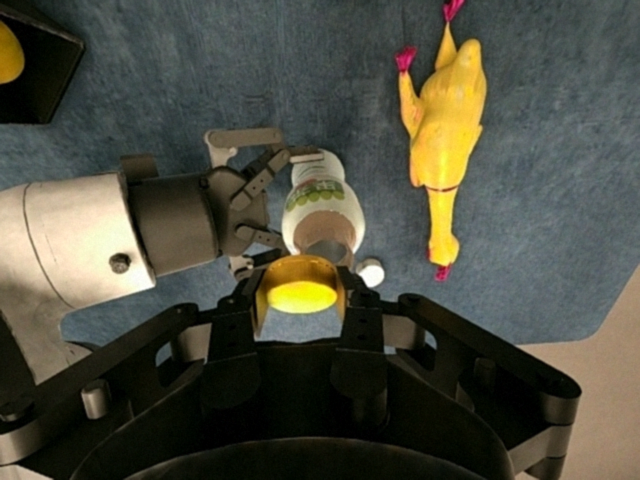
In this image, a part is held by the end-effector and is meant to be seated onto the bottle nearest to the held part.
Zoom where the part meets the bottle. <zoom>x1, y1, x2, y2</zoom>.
<zoom>220, 160, 410, 350</zoom>
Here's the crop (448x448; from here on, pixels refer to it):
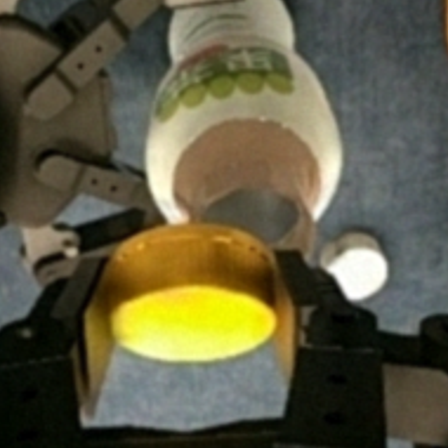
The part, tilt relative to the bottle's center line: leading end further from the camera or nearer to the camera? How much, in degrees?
nearer, 25 degrees
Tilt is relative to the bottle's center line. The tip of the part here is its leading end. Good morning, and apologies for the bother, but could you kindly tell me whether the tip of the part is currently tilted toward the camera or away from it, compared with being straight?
Toward
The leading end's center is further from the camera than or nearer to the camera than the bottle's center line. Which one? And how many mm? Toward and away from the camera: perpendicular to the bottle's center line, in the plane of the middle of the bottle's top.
further, 0.2 mm
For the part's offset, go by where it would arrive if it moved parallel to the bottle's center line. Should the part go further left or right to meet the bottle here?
right
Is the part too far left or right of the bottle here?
left
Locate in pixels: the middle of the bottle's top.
(252, 239)
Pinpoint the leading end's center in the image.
(192, 266)
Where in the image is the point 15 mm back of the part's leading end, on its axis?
(192, 322)
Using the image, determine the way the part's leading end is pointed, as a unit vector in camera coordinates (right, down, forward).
[-0.05, -0.80, 0.60]
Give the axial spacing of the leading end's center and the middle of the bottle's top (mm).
9.7 mm
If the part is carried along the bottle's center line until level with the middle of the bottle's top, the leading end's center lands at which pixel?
(192, 244)
